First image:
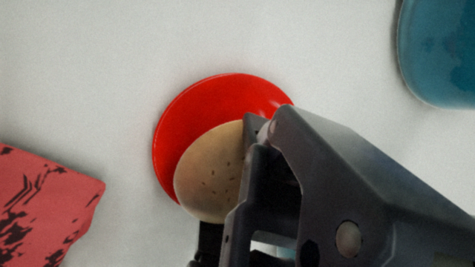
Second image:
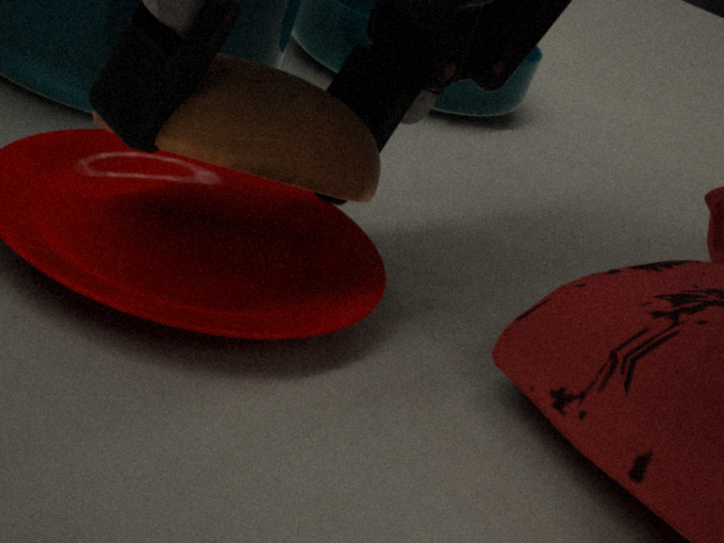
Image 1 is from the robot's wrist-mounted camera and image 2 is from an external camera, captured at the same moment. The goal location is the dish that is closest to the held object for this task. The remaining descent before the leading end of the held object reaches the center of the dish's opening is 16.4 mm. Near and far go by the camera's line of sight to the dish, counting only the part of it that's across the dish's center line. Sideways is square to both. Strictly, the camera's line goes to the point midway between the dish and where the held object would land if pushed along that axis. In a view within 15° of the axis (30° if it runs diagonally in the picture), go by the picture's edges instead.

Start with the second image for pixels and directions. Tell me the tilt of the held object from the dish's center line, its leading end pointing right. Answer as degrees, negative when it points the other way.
-1

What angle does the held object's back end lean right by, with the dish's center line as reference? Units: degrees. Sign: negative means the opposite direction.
1

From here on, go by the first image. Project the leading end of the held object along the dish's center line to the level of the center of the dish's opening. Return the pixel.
(225, 155)

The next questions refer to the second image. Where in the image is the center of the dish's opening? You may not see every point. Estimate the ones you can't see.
(198, 221)

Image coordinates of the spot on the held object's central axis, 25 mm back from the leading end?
(261, 64)

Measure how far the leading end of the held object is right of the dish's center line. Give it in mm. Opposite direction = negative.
4

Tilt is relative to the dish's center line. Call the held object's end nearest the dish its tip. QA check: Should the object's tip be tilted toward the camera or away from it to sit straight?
The tip should be tilted 20° away from the camera.

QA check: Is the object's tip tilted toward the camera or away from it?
The tip is tilted 20° toward the camera.

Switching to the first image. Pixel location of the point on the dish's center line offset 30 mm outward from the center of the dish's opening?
(243, 173)

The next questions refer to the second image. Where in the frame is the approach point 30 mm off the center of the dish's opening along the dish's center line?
(229, 108)

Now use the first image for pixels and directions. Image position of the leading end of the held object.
(231, 166)

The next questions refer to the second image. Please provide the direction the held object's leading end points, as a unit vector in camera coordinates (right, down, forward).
[-0.30, 0.95, 0.10]

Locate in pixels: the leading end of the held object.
(231, 166)

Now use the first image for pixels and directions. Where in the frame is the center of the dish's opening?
(230, 152)

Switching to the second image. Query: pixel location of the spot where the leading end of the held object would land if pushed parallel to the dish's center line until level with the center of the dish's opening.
(214, 226)

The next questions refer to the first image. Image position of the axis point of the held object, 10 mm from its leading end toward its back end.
(237, 178)
